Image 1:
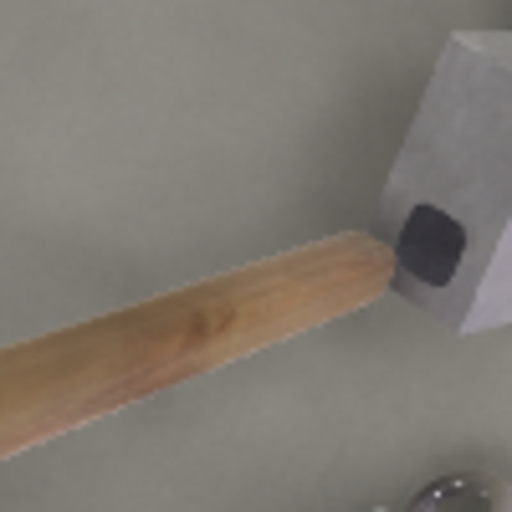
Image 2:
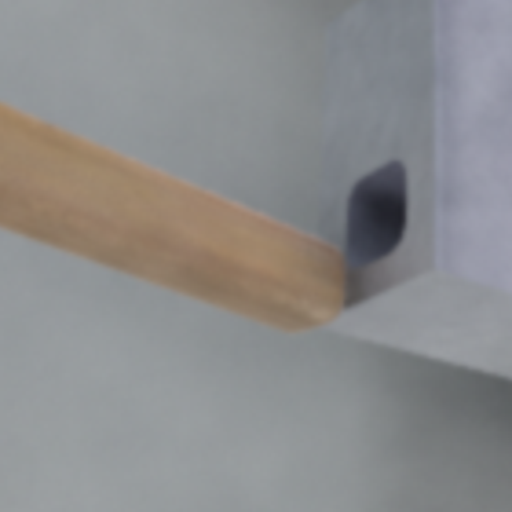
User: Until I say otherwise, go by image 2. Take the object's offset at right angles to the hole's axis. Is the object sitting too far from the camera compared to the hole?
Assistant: Yes
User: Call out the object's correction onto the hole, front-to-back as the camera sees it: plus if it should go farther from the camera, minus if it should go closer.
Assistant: -2.8 mm
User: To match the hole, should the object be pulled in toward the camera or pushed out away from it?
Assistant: Pulled in
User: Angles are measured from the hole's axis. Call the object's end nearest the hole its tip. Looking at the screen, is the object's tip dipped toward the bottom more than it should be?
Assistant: Yes
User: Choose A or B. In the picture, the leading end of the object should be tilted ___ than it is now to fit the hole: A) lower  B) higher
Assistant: B
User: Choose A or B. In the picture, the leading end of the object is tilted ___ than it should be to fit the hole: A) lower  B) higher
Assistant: A
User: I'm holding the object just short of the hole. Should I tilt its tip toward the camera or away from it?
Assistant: Toward the camera.
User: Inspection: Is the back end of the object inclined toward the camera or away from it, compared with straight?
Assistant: The back end is inclined 8° toward the camera.
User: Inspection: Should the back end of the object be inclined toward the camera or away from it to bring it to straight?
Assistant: The back end should be inclined 8° away from the camera.
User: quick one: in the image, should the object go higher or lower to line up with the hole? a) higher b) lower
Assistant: a
